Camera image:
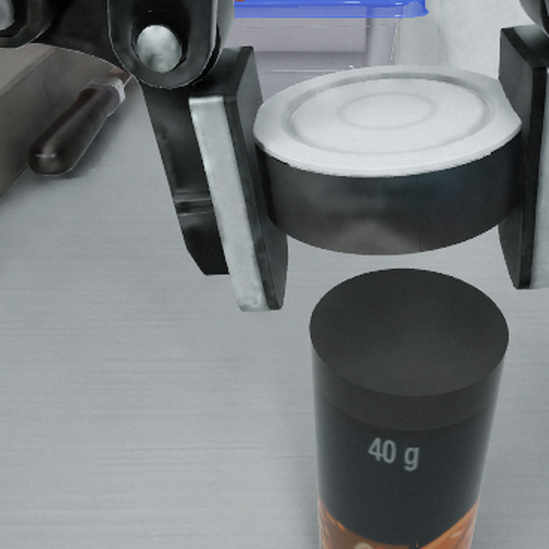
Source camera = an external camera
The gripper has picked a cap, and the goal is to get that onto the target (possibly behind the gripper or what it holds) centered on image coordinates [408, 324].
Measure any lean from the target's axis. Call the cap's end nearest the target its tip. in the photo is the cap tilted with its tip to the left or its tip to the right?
right
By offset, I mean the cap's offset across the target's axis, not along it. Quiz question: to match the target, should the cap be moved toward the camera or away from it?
Away from it
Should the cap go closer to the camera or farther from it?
Farther
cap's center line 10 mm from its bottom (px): [387, 127]
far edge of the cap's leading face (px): [395, 135]
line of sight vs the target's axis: 51°
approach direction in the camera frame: [-0.01, 0.80, 0.60]
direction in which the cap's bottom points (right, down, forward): [0.07, 0.81, 0.59]
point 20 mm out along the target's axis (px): [413, 241]
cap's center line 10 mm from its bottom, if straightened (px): [392, 127]
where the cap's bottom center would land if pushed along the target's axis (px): [383, 357]
